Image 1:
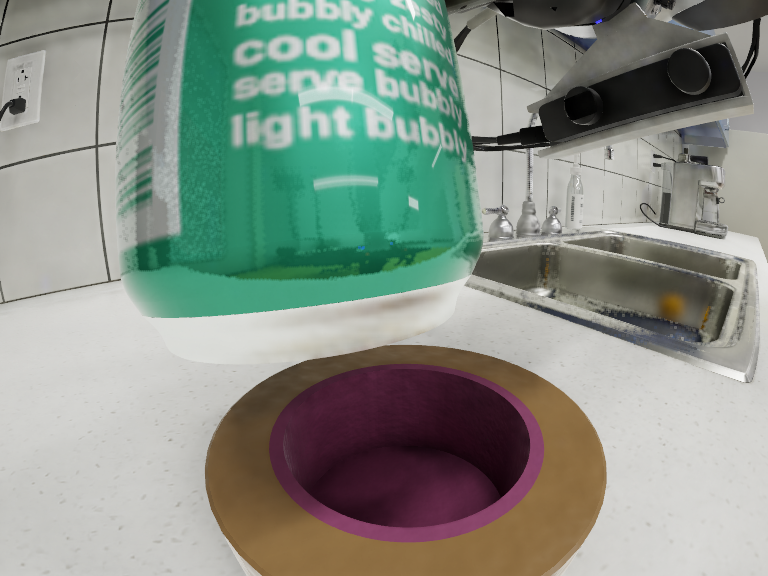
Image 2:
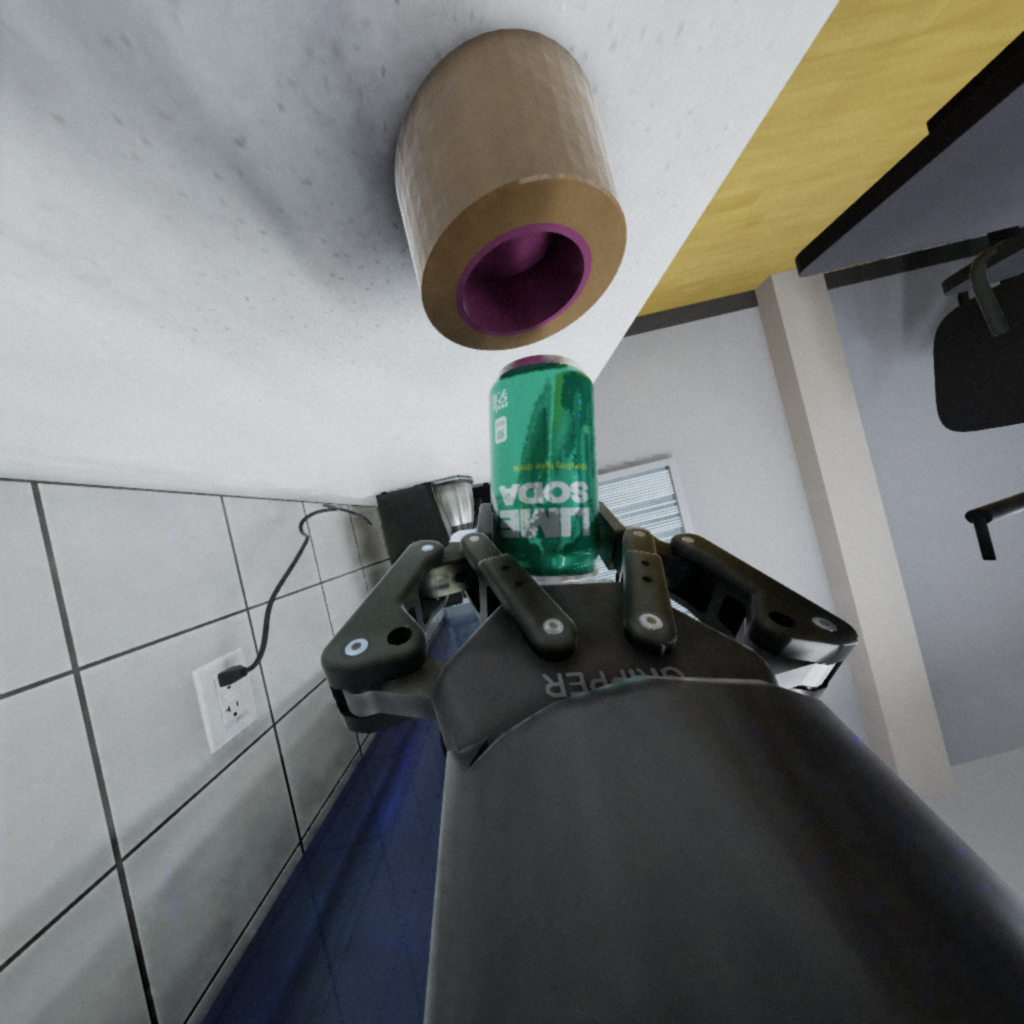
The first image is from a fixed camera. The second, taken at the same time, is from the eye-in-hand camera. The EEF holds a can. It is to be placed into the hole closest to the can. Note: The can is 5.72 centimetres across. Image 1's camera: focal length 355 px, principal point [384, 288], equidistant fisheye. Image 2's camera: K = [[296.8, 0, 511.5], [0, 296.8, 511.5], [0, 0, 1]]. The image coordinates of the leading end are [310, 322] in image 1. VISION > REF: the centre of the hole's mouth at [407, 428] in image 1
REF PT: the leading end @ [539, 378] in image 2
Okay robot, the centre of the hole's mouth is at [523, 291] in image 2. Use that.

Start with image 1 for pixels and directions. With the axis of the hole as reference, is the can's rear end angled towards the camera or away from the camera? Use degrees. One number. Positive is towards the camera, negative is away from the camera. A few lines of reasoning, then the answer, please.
Leading end at [310, 322]
50 mm back along its center line: [289, 46]
If it were straight, that would be at [302, 17]
The difference has a component of 23.4 px away from the camera
At about 2.44 px/mm, that's 23.4 / 2.44 = 9.6 mm
Its rear end leans asin(9.6 / 50) = 11° that way, so its leading end points towards the camera
So: -11

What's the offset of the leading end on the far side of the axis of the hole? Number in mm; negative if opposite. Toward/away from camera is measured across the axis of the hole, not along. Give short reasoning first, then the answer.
Image 1: leading end at [310, 322], hole at [407, 428]
Image 2: leading end at [539, 378], hole at [523, 291]
Let g be the gap along the axis, d the offset away from image 1's camera, and s the offset to the right in image 1
s ≈ -18.0 mm
In image 1 it looks 16.3 mm out along the axis: 0.78 g + 0.62 d + 0.08 s = 16.3
In image 2 it looks 39.3 mm out along the axis: 0.81 g - 0.38 d - 0.44 s = 39.3
Solving: g = 32.8 mm, d = -12.7 mm
So: -12.7

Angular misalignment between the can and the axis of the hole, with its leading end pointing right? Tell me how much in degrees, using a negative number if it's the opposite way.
4
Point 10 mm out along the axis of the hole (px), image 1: [408, 393]
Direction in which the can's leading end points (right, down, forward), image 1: [0.10, 0.99, 0.10]
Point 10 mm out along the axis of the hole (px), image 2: [528, 311]
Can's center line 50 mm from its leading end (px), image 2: [542, 468]
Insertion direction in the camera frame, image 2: [-0.24, -0.97, 0.01]
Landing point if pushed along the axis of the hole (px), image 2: [525, 320]
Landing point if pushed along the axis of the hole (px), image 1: [327, 467]

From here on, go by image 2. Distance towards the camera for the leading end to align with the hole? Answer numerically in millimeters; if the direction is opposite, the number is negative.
21.8

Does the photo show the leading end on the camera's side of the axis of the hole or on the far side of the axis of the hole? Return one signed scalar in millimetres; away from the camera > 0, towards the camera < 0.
21.8
